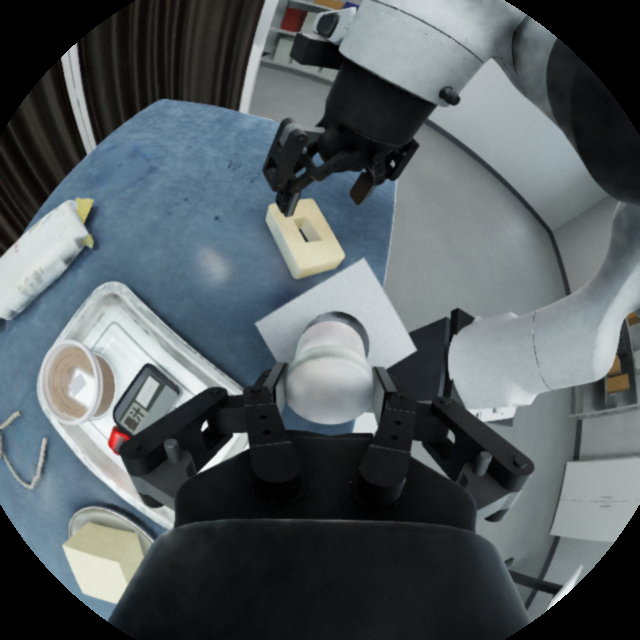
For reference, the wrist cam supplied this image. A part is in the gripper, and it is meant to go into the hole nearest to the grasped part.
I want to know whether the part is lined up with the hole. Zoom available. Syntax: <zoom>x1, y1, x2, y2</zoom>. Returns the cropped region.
<zoom>250, 280, 380, 410</zoom>
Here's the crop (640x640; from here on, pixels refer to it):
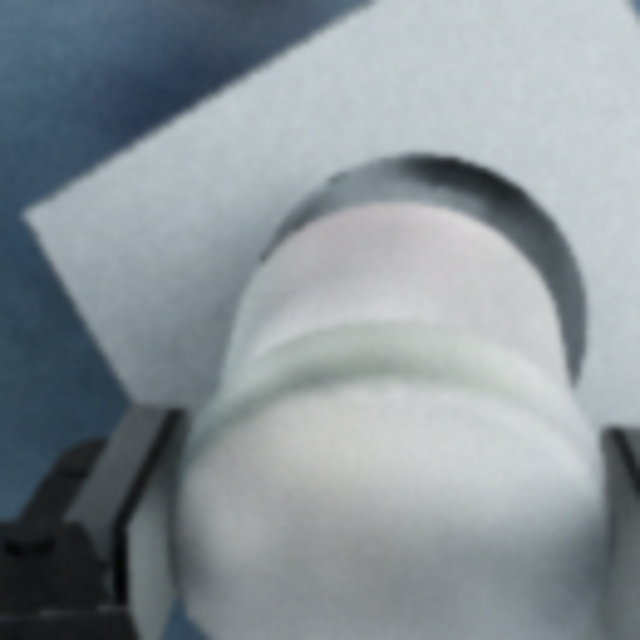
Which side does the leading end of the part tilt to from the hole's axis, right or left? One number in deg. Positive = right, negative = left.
-1
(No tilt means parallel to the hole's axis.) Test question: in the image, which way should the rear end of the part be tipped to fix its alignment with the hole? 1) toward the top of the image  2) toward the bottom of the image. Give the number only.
1
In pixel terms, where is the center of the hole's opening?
[418, 325]
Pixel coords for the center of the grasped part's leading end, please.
[397, 339]
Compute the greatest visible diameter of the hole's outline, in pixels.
340 px
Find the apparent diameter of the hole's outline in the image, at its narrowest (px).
334 px
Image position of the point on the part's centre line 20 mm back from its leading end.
[394, 420]
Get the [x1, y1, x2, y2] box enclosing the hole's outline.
[249, 154, 588, 489]
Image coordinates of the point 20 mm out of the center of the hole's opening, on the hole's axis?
[415, 345]
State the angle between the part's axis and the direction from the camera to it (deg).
33°
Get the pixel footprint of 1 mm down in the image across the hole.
6.4
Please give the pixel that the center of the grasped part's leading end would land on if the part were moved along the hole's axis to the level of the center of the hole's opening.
[399, 330]
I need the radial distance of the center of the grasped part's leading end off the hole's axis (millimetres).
3 mm
